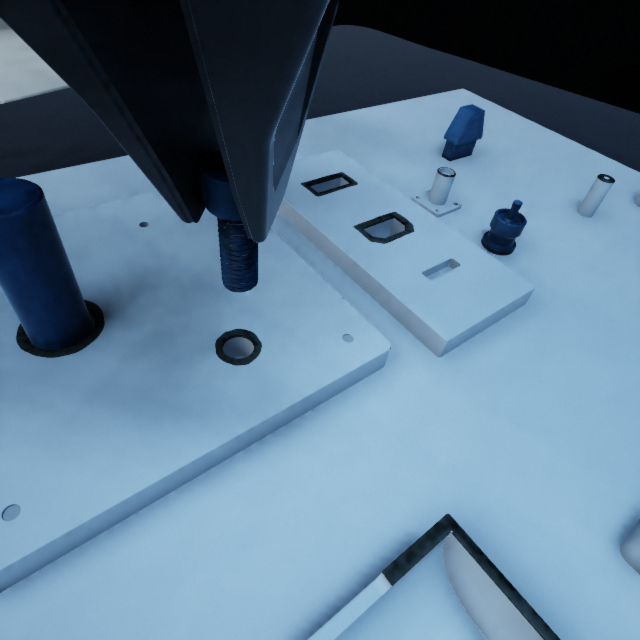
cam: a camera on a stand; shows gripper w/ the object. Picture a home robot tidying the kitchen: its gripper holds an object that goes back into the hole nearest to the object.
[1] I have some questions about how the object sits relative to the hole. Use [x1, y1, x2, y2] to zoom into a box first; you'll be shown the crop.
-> [140, 130, 450, 440]
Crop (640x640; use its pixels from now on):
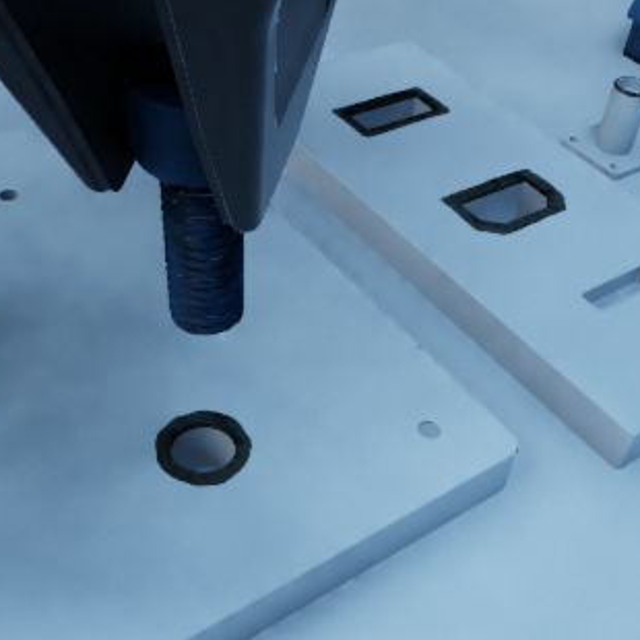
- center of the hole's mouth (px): [203, 447]
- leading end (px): [207, 310]
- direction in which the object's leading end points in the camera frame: [-0.10, 0.68, 0.73]
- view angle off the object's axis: 48°
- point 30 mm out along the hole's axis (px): [197, 278]
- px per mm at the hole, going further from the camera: 5.6
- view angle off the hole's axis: 40°
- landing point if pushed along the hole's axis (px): [211, 484]
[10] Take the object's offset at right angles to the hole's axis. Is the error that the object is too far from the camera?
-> No
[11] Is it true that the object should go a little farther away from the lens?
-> Yes
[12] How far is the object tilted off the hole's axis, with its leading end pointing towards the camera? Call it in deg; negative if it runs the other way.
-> -1
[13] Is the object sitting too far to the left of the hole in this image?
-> No
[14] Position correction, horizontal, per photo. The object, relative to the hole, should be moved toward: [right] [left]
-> Left
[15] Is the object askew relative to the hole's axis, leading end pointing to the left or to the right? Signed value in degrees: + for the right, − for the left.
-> 0
